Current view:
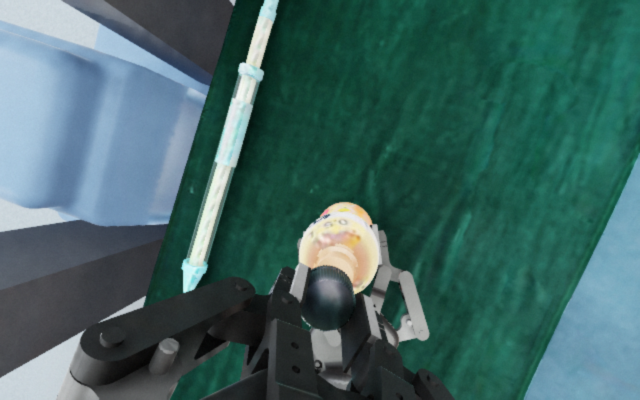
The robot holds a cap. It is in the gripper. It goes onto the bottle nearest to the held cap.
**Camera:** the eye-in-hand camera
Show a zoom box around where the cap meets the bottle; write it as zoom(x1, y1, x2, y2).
zoom(270, 220, 380, 330)
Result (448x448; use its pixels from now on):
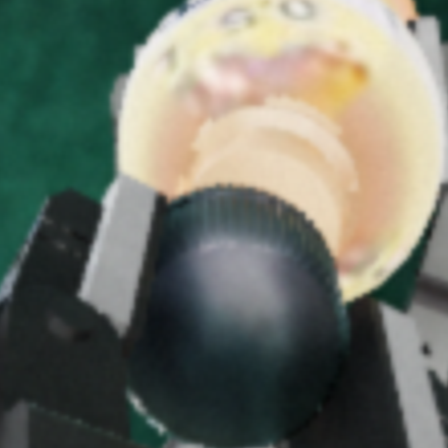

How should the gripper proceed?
Tilt the cap's rear end 8 degrees to the left, pivoting on its leading end. Shift the cap 2 mm to the right and 1 mm toward the viewer. Then guide it straight on.

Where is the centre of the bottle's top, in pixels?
(260,228)

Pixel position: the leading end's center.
(227,291)

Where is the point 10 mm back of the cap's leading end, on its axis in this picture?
(230,322)

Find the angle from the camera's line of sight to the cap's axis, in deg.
23

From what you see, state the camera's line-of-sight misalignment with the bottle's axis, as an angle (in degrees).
18

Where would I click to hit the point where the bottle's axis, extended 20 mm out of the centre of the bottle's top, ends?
(249,272)

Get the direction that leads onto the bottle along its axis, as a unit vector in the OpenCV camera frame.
[0.12, -0.07, 0.99]

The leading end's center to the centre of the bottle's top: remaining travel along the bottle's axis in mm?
27 mm

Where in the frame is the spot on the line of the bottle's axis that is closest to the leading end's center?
(244,291)

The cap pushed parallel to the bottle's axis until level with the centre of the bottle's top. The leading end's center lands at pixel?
(245,228)

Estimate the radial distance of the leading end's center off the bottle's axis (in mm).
2
